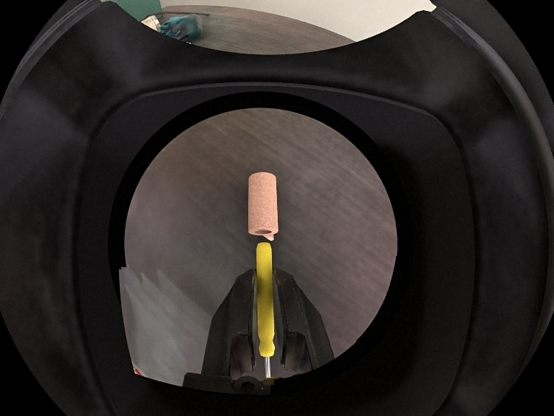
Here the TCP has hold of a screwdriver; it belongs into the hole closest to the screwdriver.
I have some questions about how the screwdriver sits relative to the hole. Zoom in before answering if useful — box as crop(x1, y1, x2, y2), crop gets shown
crop(200, 210, 300, 310)
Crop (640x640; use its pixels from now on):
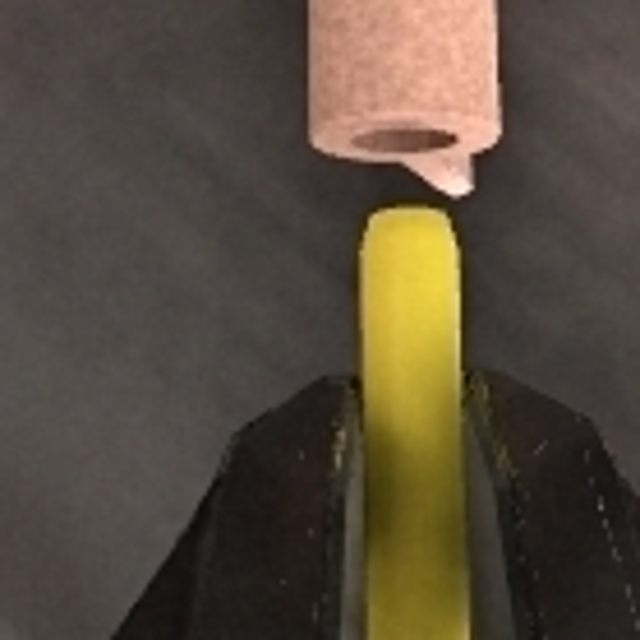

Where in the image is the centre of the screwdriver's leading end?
[409, 216]

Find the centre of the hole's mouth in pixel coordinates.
[404, 141]

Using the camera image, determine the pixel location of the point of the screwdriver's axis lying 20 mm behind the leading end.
[413, 445]

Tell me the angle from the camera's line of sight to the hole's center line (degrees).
77

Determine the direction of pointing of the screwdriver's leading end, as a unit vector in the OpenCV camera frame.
[-0.03, -0.91, 0.41]

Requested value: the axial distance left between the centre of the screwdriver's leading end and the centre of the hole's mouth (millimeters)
6.2

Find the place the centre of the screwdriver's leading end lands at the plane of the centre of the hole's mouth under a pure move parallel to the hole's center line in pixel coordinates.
[407, 148]

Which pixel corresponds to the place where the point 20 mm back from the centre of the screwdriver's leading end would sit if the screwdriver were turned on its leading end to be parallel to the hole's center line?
[416, 446]

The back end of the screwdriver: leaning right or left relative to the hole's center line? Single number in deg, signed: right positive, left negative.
-1

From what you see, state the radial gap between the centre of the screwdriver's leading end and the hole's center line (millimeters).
2.7
